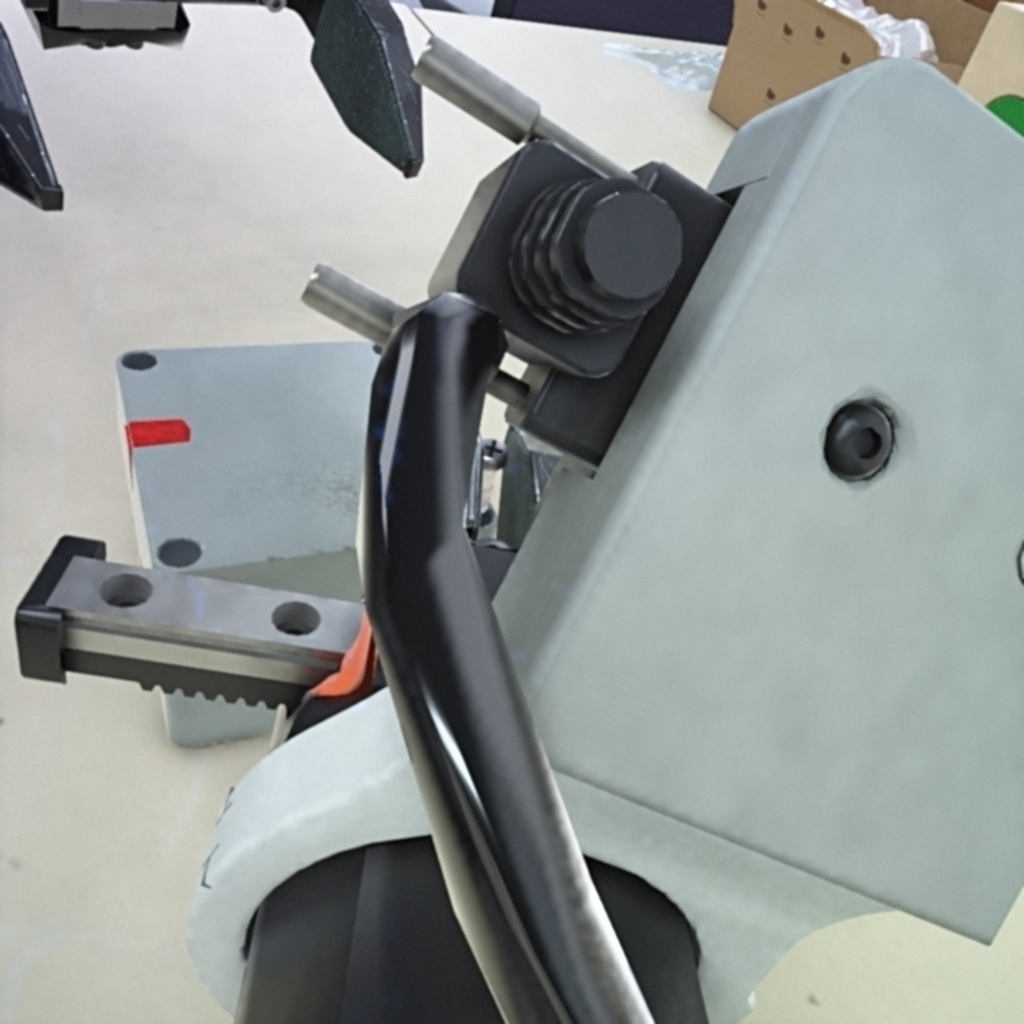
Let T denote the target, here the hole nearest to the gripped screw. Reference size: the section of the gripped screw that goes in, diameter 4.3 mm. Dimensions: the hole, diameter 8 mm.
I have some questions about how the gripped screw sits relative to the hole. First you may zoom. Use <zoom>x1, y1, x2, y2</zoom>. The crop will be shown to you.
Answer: <zoom>380, 380, 590, 590</zoom>
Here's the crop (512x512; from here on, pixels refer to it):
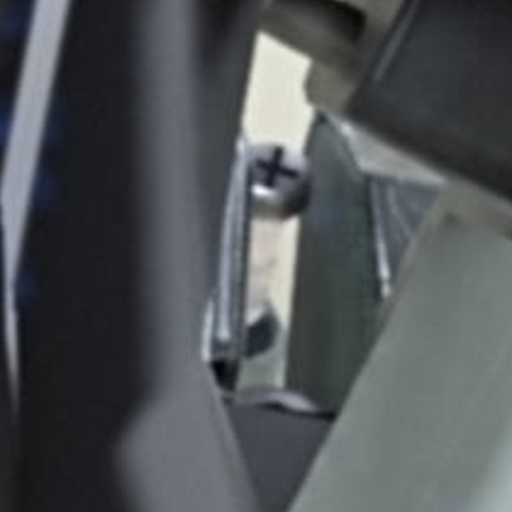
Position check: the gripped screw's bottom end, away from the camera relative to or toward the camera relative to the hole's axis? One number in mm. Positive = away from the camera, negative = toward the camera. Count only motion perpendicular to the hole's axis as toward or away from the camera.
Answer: -0.4
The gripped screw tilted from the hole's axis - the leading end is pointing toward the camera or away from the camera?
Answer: Away
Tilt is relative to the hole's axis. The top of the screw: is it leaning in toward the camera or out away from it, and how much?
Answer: In toward the camera, 20 degrees
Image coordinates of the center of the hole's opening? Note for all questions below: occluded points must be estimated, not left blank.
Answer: x=233, y=327
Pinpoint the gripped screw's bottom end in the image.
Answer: x=239, y=308
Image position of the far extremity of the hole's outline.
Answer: x=239, y=299
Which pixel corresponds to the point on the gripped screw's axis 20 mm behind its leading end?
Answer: x=267, y=193
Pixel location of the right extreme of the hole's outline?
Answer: x=277, y=337
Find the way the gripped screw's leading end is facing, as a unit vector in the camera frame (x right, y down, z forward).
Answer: [-0.15, 0.48, 0.87]
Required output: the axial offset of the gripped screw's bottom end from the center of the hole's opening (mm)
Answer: 2.6 mm
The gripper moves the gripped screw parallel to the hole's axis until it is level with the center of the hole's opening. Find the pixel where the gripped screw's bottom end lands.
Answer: x=234, y=330
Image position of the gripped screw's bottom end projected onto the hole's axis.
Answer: x=238, y=305
